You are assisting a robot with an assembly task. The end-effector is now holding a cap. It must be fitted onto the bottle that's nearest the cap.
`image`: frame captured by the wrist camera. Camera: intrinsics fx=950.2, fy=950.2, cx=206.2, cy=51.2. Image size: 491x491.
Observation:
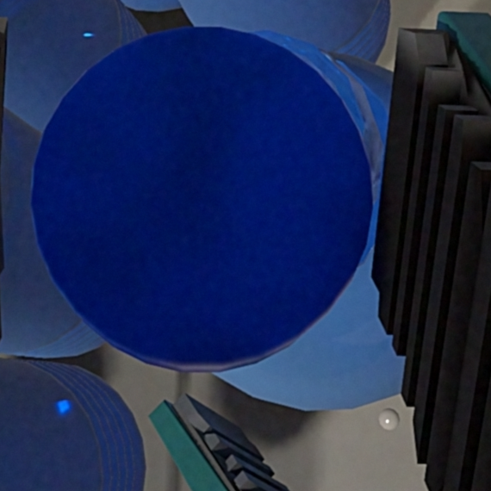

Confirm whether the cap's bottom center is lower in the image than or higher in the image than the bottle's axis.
Lower
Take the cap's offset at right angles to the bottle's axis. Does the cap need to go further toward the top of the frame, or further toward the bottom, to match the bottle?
Further toward the top
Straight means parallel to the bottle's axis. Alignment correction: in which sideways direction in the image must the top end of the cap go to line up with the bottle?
Left
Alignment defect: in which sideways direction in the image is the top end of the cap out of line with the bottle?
Right
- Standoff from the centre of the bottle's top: 11.3 mm
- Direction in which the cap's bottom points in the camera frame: [-0.01, 0.32, 0.95]
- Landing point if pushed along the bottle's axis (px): (223, 228)
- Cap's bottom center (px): (200, 209)
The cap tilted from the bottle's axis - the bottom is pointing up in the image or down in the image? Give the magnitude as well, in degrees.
0.7° up
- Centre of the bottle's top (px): (250, 134)
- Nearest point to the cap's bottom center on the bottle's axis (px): (231, 106)
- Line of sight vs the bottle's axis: 17.1°
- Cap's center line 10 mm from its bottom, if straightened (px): (175, 189)
